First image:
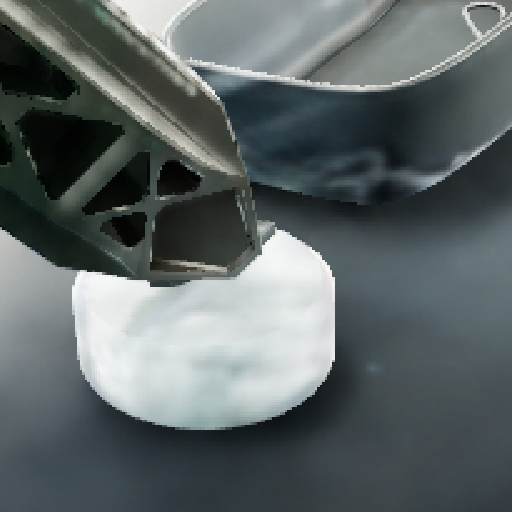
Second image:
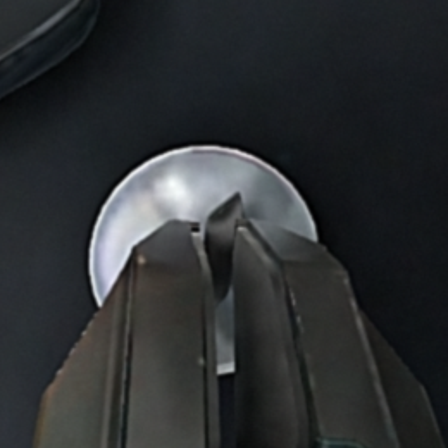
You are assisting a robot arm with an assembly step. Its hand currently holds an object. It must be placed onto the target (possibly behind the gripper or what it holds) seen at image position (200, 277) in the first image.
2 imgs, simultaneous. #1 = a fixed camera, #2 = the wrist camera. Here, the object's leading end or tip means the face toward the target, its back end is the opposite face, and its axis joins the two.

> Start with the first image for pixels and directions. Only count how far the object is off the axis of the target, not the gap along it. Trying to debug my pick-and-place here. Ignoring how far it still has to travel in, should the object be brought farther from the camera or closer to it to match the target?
Farther
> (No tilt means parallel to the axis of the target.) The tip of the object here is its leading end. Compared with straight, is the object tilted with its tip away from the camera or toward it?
It's tilted with its tip away from the camera.
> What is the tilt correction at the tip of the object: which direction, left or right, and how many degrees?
Left, 15°
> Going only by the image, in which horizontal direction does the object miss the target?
Rightward
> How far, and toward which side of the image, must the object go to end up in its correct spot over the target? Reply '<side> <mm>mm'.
left 1.7mm
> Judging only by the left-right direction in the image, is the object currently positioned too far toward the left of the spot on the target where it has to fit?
No
